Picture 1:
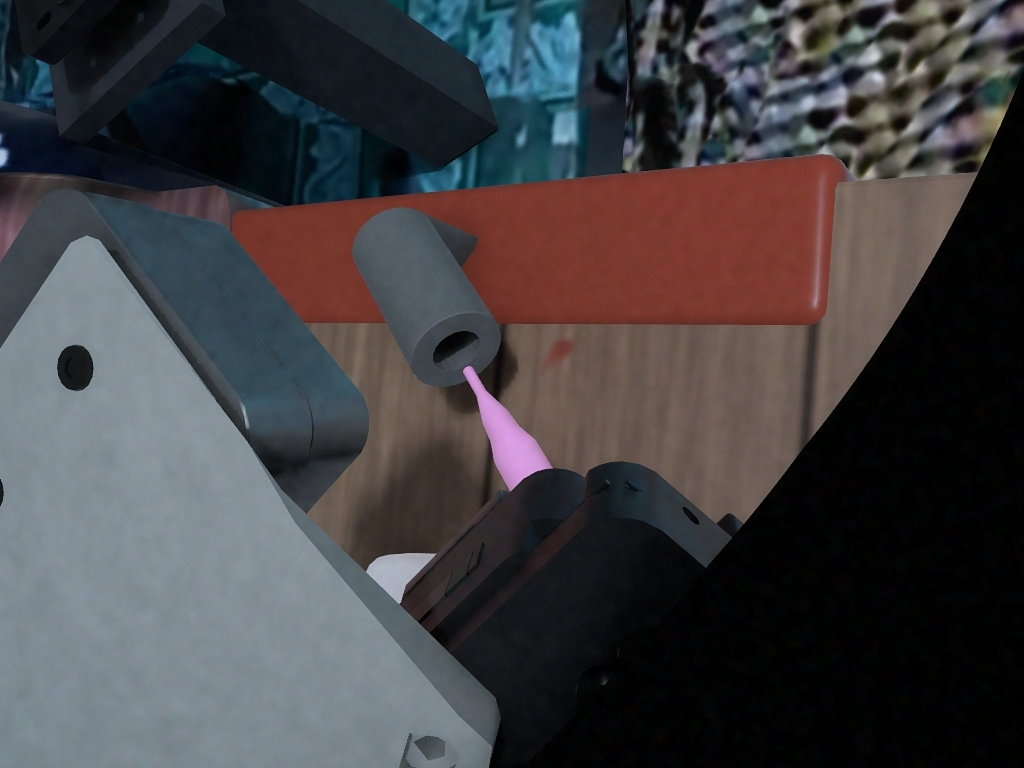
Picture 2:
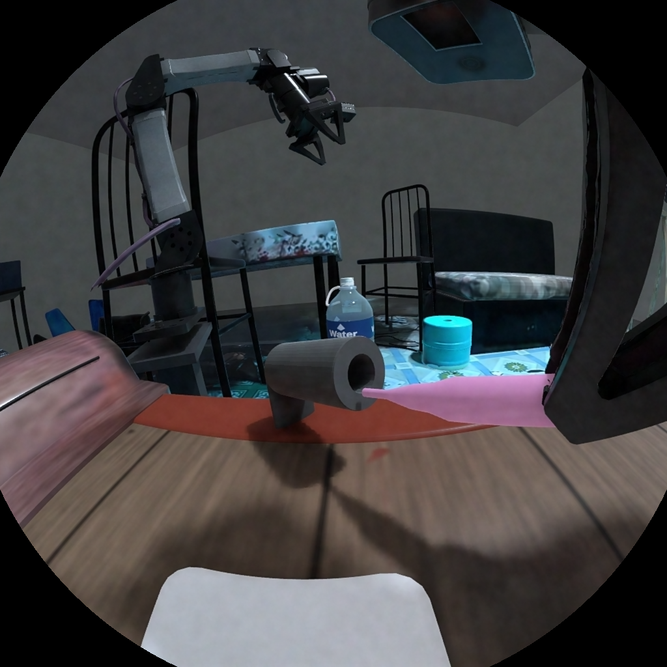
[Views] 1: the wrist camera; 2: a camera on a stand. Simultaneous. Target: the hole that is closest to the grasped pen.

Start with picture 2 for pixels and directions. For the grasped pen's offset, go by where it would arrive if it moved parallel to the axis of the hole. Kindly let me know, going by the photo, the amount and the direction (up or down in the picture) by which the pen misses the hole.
Down, 6.0 mm
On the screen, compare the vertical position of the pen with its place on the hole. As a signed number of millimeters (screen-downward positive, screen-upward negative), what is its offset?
+6.0 mm
